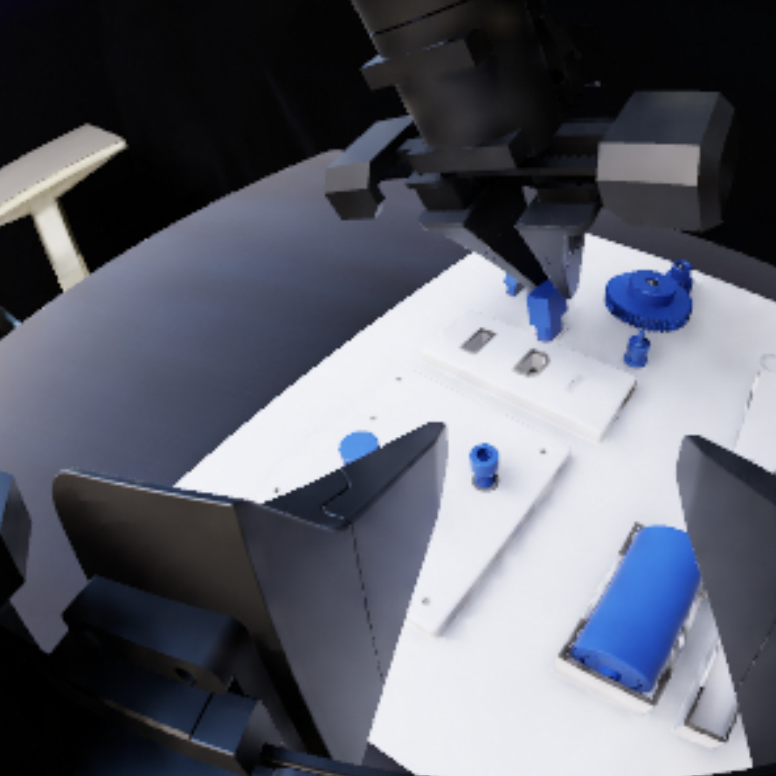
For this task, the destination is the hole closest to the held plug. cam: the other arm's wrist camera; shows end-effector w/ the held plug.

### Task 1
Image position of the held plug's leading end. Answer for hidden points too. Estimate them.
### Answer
(551, 334)
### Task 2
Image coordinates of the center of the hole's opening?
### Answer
(533, 363)
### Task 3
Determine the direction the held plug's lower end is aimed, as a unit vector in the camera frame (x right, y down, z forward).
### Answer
[0.14, 0.81, 0.58]
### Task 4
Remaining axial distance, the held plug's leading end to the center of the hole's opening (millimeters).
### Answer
22.4 mm
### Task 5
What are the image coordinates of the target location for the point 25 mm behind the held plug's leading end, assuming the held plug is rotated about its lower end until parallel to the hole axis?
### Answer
(554, 295)
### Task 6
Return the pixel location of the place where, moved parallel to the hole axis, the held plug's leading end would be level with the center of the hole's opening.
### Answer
(547, 366)
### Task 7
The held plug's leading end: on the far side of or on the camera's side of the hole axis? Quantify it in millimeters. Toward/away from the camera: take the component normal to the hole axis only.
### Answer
Hard to tell from this view: somewhere between 6.0 mm to the camera's side and 4.0 mm to the far side. I'd look again from closer, or from another side.
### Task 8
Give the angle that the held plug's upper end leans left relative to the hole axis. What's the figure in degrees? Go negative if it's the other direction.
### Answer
10
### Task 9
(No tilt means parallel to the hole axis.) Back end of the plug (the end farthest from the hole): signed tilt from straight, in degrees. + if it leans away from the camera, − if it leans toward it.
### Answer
8°
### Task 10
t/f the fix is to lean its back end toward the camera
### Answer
true
